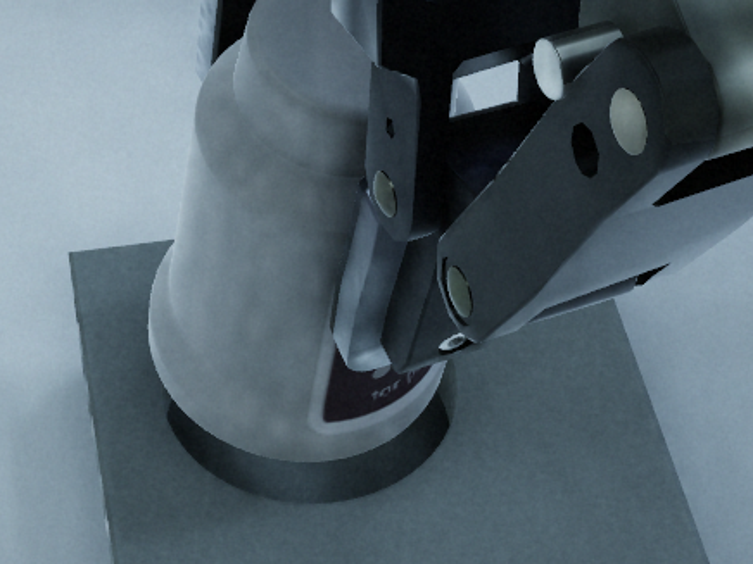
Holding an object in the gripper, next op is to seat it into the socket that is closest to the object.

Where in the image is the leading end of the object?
[297, 337]
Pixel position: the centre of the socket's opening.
[309, 381]
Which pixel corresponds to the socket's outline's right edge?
[457, 385]
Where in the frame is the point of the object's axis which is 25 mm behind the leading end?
[315, 242]
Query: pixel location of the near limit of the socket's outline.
[306, 505]
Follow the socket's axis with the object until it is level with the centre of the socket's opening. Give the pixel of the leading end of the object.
[296, 388]
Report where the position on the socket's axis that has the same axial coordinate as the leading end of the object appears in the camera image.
[311, 330]
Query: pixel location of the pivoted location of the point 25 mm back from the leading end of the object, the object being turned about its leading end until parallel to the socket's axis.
[299, 228]
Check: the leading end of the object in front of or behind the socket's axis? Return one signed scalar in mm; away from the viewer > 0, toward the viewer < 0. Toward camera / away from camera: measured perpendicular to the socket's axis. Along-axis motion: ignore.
-1
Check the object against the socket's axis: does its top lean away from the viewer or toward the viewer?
toward
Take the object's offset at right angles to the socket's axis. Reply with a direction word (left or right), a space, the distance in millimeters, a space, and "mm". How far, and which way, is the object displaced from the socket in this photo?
left 2 mm
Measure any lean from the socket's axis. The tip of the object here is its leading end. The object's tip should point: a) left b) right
b
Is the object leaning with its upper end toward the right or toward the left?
Its upper end is leaning toward the right.
